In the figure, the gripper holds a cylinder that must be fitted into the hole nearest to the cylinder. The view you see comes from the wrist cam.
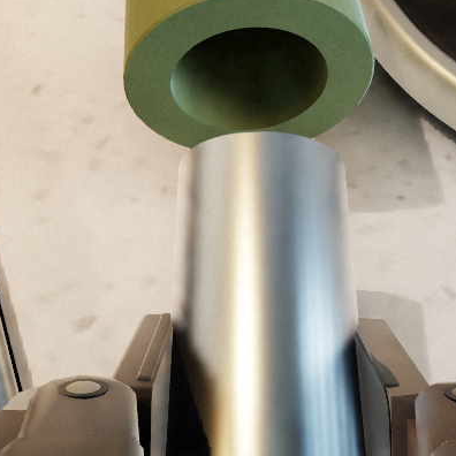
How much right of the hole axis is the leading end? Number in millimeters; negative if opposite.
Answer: 0.1

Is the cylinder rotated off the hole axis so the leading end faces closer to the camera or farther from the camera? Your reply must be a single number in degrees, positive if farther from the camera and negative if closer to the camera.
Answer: -8

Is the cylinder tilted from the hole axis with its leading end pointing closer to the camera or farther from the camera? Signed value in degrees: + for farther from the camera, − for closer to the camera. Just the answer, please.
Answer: -8

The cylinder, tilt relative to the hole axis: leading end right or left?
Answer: right

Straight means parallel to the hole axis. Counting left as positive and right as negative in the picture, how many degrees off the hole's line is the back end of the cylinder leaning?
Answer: 6°

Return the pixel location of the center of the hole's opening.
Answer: (249, 82)

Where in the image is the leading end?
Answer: (261, 170)

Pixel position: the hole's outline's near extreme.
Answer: (242, 28)

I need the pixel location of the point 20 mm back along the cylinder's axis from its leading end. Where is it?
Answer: (262, 277)

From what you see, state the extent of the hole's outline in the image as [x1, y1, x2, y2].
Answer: [170, 27, 327, 130]

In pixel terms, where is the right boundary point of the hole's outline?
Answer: (327, 72)

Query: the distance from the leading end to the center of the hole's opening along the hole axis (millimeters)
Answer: 21.5

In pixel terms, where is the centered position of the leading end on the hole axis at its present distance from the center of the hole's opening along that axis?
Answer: (260, 169)

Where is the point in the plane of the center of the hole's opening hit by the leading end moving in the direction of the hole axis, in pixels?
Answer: (250, 83)
